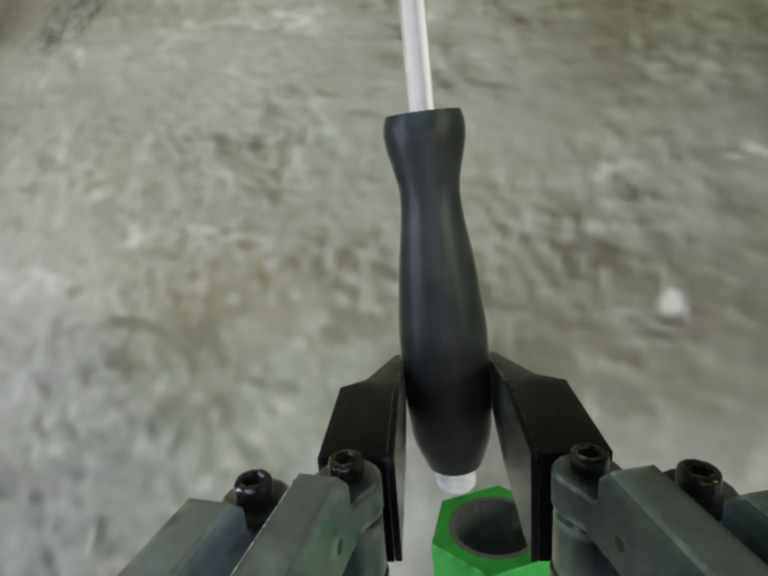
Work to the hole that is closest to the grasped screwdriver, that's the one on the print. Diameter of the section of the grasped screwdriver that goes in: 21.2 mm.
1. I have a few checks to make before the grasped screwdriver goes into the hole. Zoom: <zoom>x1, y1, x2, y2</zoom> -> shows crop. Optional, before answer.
<zoom>230, 146, 660, 576</zoom>
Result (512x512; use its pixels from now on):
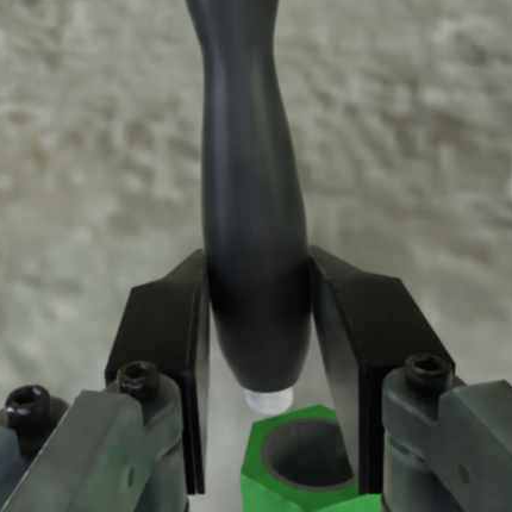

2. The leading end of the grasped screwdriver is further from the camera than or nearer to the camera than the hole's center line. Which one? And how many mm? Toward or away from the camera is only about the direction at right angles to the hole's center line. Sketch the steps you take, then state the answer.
Leading end at (269, 401), hole at (315, 451)
Gap along the axis ≈ 14.7 mm
Pushed straight in, it lands at (275, 457)
Its miss has a component of 5.0 px nearer to the camera
Scale that way ≈ 2.92 px/mm
Offset = 5.0 / 2.92 = 1.7 mm
Final answer: 1.7 mm nearer

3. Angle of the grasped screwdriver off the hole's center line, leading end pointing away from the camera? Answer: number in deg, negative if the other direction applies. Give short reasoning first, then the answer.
If it were straight, the grasped screwdriver would be seen about 56° from end-on
It's seen about 53° from end-on
Its rear end leans 56 - 53 = 3° nearer to the camera, so its leading end points further from the camera
Final answer: 3

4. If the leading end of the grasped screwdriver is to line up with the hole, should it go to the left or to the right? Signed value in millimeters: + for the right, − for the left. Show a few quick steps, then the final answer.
Leading end at (269, 401), hole at (315, 451)
Gap along the axis ≈ 14.7 mm
Pushed straight in, it lands at (275, 457)
Its miss has a component of 40.5 px to the left
Scale that way ≈ 4.34 px/mm
Offset = 40.5 / 4.34 = 9.3 mm
Final answer: 9.3

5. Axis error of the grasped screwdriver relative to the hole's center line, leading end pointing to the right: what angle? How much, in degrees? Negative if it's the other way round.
0

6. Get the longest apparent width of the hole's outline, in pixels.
98

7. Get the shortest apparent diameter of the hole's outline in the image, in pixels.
65

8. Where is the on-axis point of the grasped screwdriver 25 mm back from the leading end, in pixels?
(260, 302)

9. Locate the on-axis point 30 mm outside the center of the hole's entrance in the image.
(306, 334)

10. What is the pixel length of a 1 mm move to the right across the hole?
4.4

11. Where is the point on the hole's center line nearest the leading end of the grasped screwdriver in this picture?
(310, 395)
